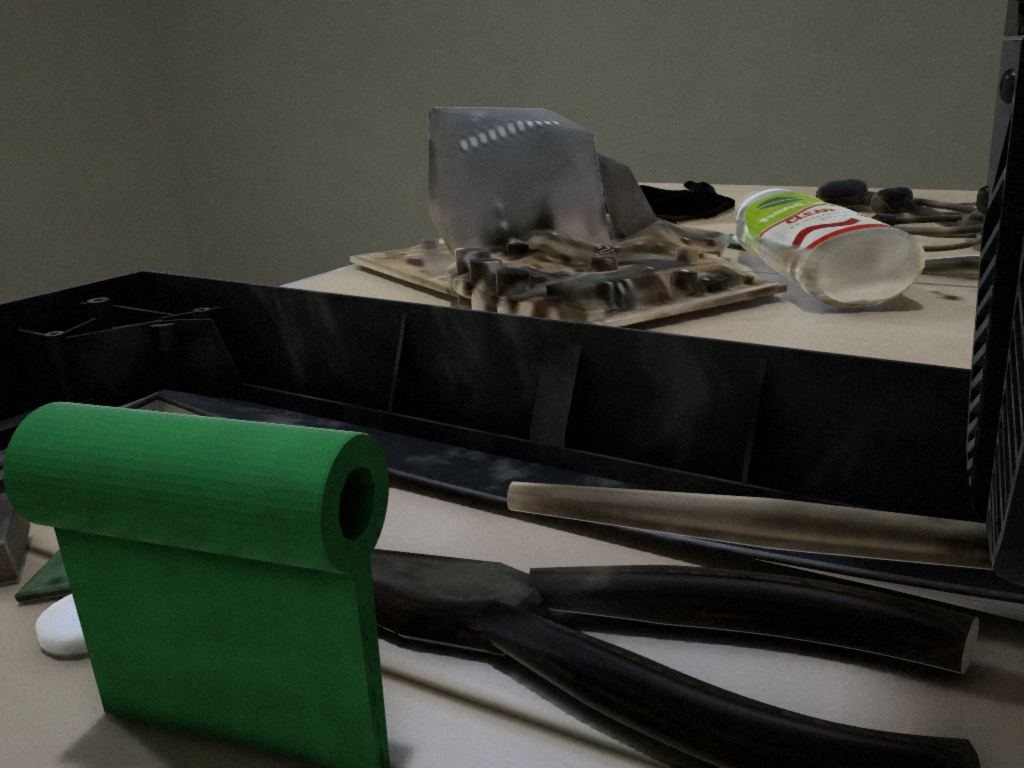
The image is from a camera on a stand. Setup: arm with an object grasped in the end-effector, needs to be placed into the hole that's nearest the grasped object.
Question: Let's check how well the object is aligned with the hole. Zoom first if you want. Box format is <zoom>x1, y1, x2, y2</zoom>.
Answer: <zoom>320, 140, 890, 710</zoom>
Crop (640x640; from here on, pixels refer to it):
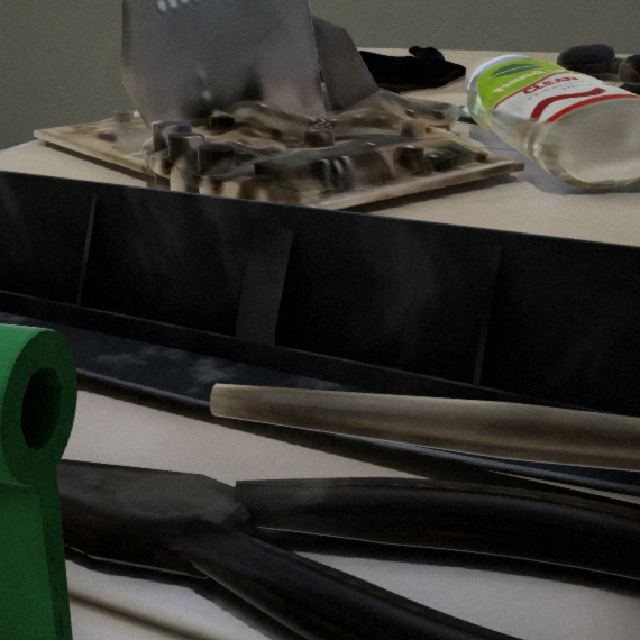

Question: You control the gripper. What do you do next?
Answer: Move the object 4 mm down in the image. Then guide it straight in.
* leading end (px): [215, 399]
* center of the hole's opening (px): [41, 407]
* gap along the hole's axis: 26 mm
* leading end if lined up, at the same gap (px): [215, 430]
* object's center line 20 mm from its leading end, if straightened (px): [367, 417]
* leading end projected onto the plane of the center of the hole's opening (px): [40, 378]
